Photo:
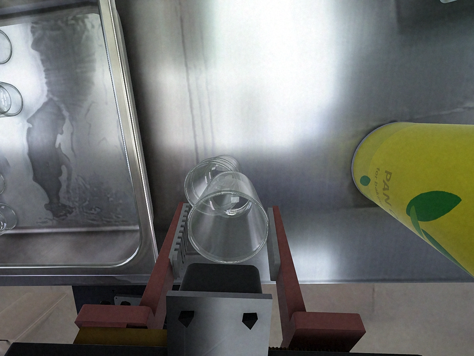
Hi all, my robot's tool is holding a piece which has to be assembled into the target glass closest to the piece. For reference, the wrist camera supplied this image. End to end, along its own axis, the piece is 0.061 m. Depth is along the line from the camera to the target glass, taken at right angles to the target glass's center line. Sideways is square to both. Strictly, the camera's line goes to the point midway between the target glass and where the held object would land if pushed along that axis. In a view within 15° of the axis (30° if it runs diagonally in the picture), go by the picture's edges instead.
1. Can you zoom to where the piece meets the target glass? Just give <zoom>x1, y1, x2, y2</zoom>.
<zoom>160, 90, 320, 250</zoom>
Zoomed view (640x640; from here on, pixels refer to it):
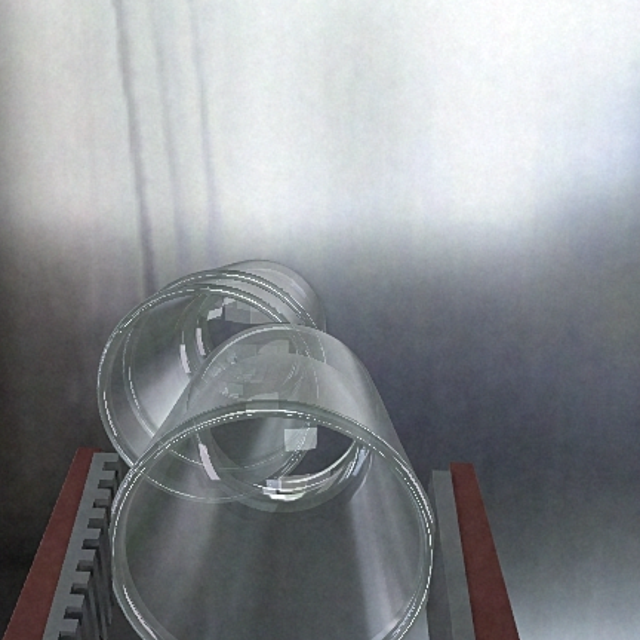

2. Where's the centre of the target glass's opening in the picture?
(206, 397)

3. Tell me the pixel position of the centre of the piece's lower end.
(283, 409)

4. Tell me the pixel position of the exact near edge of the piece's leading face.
(330, 332)

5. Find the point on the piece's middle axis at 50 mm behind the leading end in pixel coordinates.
(273, 528)

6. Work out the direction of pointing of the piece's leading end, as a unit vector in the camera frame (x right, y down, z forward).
[0.01, -0.34, 0.94]

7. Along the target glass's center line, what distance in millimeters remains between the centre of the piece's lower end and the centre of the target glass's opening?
11.2 mm

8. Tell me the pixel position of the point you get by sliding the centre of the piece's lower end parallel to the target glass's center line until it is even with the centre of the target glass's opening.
(290, 394)

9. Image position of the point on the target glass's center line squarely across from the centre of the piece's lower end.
(195, 412)

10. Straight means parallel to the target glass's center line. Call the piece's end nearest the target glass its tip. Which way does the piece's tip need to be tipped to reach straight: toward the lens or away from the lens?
Away from the lens, by 2°.

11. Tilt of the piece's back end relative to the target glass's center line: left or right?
Right

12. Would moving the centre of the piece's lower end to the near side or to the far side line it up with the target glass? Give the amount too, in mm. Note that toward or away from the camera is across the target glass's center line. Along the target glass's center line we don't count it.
Far side, 10.8 mm

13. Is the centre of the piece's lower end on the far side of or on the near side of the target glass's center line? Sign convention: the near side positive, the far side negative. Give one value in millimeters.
10.8
